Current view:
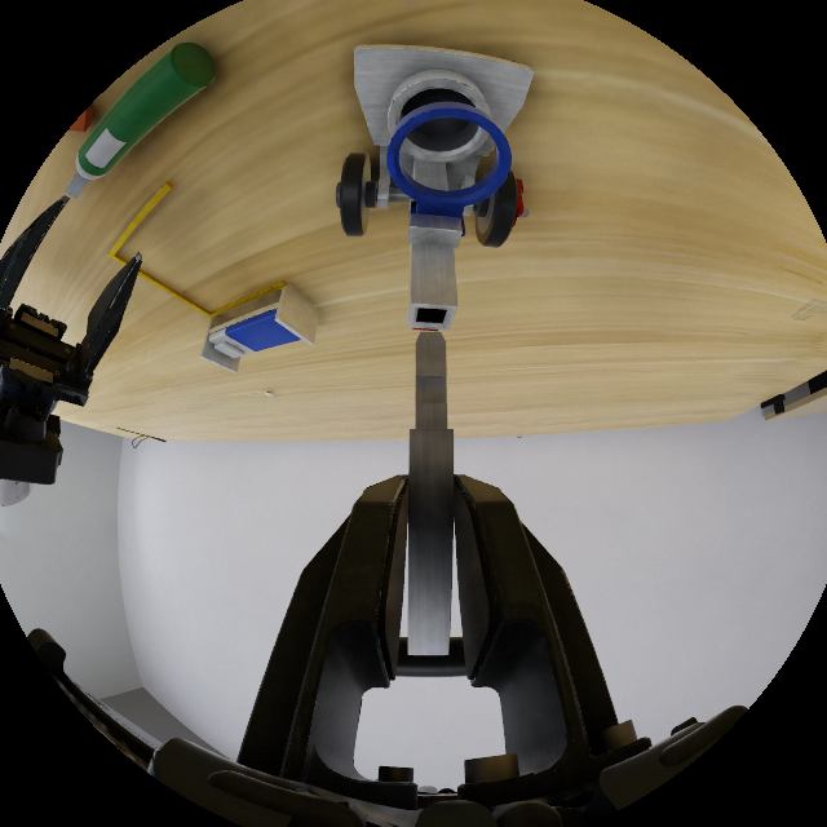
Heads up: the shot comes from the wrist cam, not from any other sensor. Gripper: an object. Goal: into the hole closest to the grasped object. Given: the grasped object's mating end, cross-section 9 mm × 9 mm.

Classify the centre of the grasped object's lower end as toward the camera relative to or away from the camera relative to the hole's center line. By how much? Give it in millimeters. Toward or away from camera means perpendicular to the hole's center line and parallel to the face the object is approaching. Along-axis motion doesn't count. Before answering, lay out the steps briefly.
Leading end at [430, 335], hole at [431, 318]
Gap along the axis ≈ 7.6 mm
Pushed straight in, it lands at [430, 315]
Its miss has a component of 2.9 px toward the camera
Scale that way ≈ 1.61 px/mm
Offset = 2.9 / 1.61 = 1.8 mm
Final answer: 1.8 mm toward
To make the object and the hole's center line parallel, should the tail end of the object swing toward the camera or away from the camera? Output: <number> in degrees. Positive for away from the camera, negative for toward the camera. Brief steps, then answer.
If it were straight, the object would be seen about 61° from end-on
It's seen about 64° from end-on
Its tail end leans 64 - 61 = 3° away from the camera, so its leading end points toward the camera
Final answer: -3
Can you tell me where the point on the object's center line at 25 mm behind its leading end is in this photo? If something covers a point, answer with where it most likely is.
[431, 413]
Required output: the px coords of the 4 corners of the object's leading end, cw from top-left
[418, 330], [442, 330], [441, 340], [419, 340]
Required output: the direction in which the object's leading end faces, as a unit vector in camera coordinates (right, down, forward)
[0.01, -0.98, 0.20]
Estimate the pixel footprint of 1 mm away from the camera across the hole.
1.6
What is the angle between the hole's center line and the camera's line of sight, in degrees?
58
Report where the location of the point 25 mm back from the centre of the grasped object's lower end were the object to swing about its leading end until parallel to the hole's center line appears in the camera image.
[430, 412]
